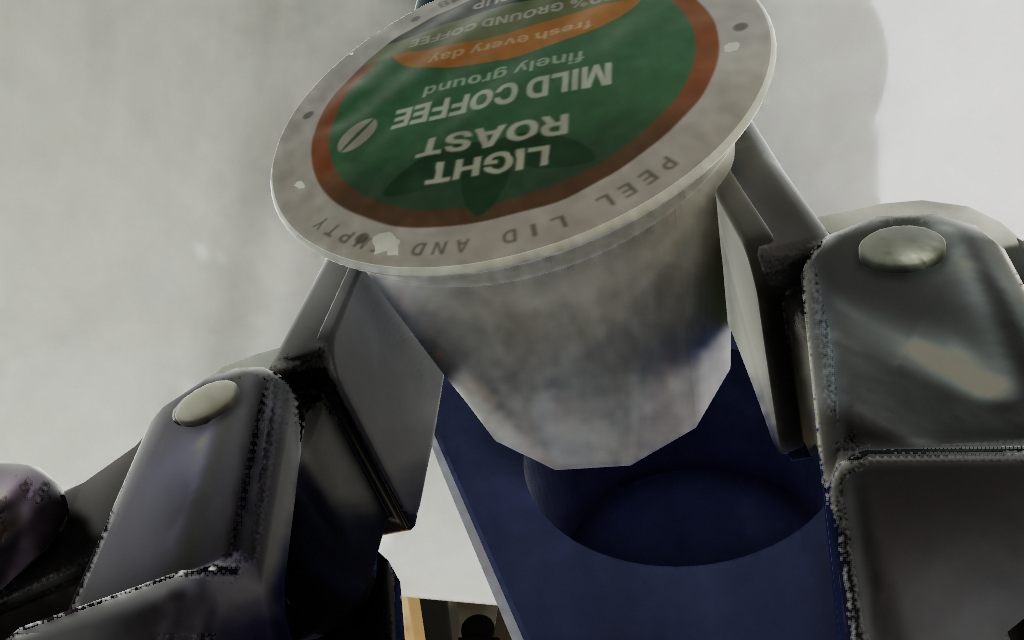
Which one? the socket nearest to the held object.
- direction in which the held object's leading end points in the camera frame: [0.28, 0.64, 0.72]
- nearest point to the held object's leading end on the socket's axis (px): x=667, y=383

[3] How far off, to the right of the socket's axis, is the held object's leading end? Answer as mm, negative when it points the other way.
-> -9

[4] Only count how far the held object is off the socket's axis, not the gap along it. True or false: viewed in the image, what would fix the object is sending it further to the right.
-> True
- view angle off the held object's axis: 39°
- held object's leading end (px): x=596, y=357

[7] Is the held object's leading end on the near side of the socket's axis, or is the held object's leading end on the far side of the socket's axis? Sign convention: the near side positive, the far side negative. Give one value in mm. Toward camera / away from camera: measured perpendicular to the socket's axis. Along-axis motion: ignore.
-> -8

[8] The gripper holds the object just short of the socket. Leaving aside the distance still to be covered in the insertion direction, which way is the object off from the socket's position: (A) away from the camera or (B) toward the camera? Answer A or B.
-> A
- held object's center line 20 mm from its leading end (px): x=563, y=259
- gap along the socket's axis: 10 mm

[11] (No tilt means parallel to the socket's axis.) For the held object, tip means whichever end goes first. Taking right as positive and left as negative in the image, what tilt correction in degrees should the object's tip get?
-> -4°

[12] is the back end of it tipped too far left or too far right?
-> left
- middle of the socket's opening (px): x=675, y=437
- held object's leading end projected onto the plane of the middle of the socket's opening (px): x=606, y=409
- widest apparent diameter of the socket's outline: 322 px
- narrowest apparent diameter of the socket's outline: 219 px

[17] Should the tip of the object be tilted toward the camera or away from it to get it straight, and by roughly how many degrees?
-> Toward the camera, 15°

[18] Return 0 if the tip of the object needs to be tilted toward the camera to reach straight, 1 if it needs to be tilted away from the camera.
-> 0
